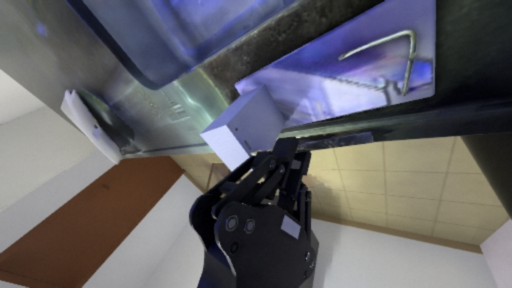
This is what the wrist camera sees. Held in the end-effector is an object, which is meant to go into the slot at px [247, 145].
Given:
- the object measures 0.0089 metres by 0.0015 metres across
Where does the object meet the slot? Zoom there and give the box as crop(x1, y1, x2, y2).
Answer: crop(220, 100, 320, 200)
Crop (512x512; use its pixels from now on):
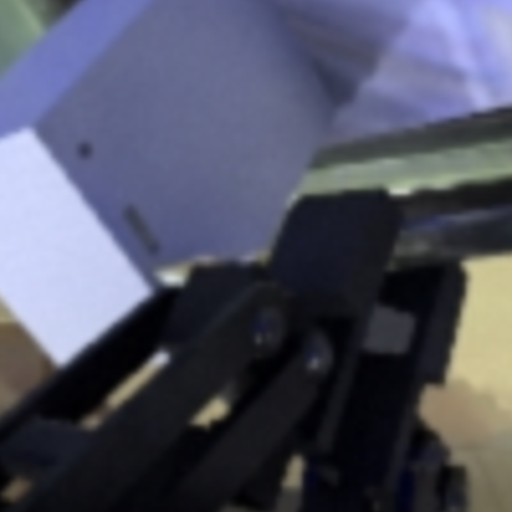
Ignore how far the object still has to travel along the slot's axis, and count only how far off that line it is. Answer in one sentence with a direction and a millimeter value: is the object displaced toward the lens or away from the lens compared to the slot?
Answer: It is displaced 3.5 mm away from the lens.
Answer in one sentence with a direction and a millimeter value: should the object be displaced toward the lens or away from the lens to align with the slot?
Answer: It should be displaced 3.5 mm toward the lens.
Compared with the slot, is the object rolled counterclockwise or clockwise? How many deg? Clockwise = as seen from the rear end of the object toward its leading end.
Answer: Hard to tell from this view: probably between 19.0 degrees clockwise and 17.0 degrees counterclockwise. A closer look or another angle would help.
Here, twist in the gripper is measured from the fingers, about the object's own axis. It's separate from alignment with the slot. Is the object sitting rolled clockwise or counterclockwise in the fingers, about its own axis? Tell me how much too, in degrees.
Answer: Hard to tell from this view: somewhere between 19.0 degrees clockwise and 17.0 degrees counterclockwise. I'd look again from closer, or from another side.
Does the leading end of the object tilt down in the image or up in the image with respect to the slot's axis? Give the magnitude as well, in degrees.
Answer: Down, 0.7 degrees
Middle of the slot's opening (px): (142, 230)
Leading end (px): (168, 282)
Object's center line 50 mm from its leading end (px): (419, 244)
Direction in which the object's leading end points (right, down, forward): [-0.74, 0.15, 0.65]
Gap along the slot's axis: 1.1 mm
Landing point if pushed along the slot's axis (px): (163, 282)
